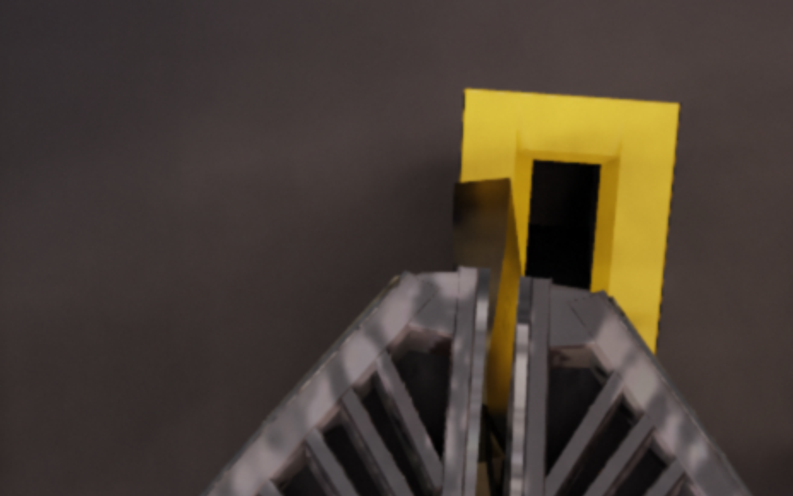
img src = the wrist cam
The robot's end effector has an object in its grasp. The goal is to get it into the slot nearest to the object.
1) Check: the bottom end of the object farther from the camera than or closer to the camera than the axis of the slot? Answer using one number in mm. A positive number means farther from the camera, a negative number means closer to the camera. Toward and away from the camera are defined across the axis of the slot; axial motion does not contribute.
-4.9
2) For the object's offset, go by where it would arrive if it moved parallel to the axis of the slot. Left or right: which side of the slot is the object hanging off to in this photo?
left
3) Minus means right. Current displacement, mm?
5.7 mm
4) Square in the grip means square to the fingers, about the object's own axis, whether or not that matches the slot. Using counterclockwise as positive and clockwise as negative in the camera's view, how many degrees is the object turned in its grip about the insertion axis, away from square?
+10°
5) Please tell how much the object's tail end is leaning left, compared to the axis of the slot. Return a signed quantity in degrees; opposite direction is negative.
-1
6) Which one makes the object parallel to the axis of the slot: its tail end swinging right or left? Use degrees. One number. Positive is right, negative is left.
-1
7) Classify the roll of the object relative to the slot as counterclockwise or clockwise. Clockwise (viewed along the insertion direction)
Counterclockwise
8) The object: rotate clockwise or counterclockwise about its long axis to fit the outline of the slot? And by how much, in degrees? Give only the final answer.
Clockwise, 10 degrees
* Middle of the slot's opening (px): [561, 237]
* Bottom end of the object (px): [490, 246]
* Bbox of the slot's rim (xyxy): [510, 155, 613, 318]
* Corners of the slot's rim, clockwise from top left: [522, 155], [613, 162], [599, 318], [510, 311]
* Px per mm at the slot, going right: 11.8
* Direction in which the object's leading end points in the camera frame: [0.02, -0.34, 0.94]
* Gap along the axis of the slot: 12.7 mm
